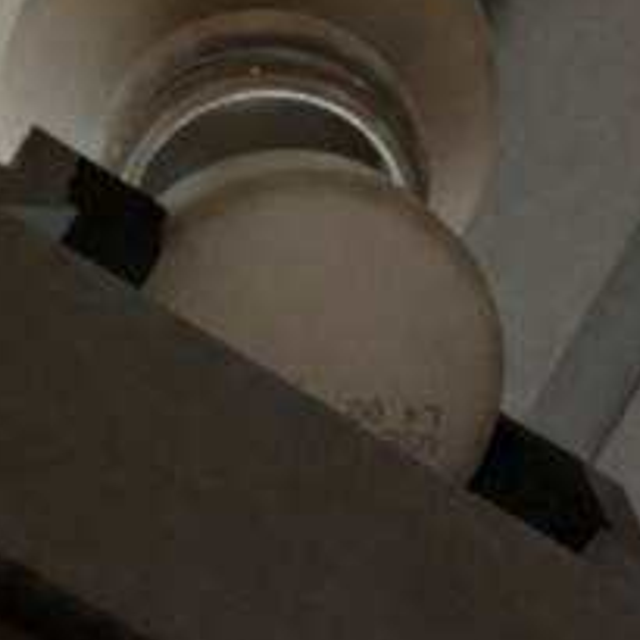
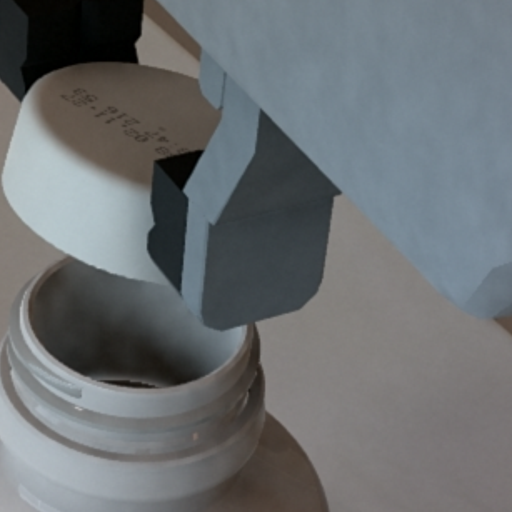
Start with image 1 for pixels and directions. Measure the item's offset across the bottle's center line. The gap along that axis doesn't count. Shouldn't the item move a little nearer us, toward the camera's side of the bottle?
Yes
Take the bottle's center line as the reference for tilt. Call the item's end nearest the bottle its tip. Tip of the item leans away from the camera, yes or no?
Yes
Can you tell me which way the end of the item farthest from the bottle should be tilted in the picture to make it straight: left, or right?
Left
